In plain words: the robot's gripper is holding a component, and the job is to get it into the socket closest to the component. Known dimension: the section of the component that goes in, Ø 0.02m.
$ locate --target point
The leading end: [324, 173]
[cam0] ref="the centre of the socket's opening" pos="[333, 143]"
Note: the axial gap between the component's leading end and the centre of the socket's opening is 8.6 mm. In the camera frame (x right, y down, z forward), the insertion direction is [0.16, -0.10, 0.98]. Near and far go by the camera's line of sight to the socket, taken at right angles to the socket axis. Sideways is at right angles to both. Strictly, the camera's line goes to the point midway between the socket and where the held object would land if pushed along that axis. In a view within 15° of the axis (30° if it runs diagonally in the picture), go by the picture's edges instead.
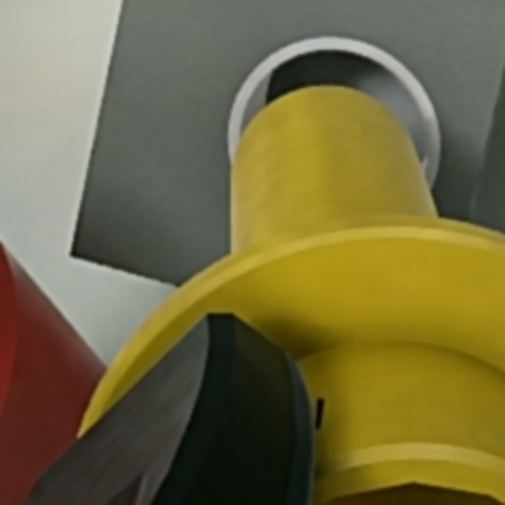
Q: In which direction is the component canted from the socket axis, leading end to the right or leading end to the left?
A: left

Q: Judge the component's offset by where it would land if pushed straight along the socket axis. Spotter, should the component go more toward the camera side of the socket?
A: Yes

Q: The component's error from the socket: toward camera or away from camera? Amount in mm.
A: Away from camera, 0.7 mm.

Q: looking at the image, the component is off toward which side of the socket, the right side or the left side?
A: the right side

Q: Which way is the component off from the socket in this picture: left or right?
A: right
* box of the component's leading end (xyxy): [231, 84, 417, 260]
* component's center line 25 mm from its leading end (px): [341, 272]
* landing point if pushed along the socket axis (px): [336, 151]
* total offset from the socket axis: 1.0 mm
